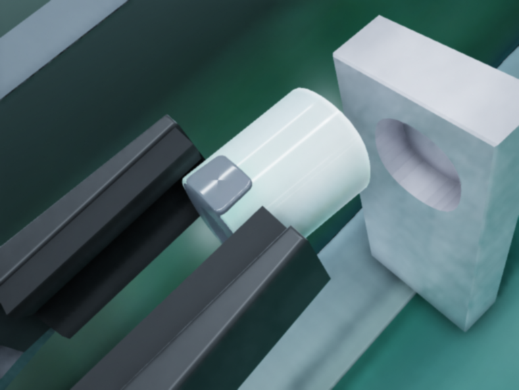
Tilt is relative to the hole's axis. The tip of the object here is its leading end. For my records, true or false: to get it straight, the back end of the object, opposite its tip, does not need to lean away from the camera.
False

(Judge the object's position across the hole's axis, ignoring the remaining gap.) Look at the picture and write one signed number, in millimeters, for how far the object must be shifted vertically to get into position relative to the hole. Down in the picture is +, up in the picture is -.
+19.4 mm

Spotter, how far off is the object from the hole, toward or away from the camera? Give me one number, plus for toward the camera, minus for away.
+6.6 mm
